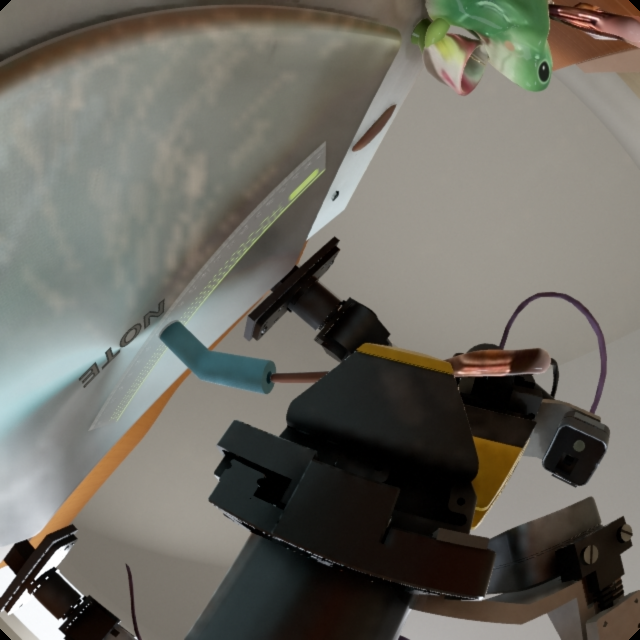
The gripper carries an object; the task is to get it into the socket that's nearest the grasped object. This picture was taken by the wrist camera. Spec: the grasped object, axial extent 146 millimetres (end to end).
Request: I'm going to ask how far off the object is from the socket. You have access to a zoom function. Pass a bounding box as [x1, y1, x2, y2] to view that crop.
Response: [250, 320, 350, 420]
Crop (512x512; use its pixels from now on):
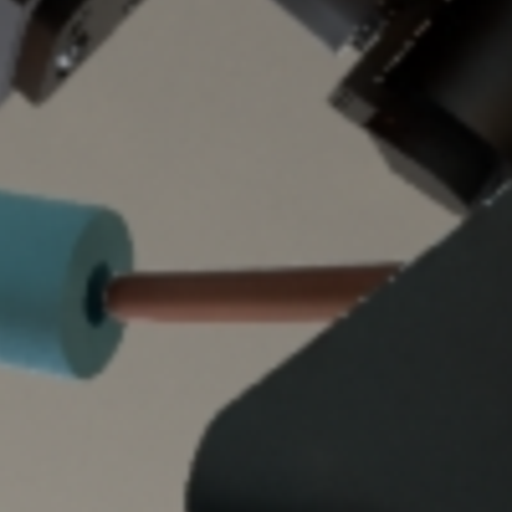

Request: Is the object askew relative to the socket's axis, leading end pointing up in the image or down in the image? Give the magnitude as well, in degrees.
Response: 9° down

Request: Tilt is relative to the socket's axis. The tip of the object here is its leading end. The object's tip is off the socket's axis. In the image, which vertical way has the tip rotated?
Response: Down

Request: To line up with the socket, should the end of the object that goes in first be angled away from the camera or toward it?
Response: away

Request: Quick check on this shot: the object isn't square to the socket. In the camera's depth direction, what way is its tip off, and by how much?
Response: Toward the camera, 11°

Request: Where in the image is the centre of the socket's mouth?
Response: (98, 294)

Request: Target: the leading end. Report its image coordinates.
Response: (103, 296)

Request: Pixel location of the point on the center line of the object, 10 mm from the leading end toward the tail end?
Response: (209, 297)

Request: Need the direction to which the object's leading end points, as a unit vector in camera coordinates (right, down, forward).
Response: [-1.00, 0.02, 0.05]

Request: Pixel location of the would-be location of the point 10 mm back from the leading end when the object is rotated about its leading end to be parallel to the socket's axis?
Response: (203, 314)

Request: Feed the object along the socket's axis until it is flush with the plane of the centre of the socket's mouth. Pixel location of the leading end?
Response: (90, 294)
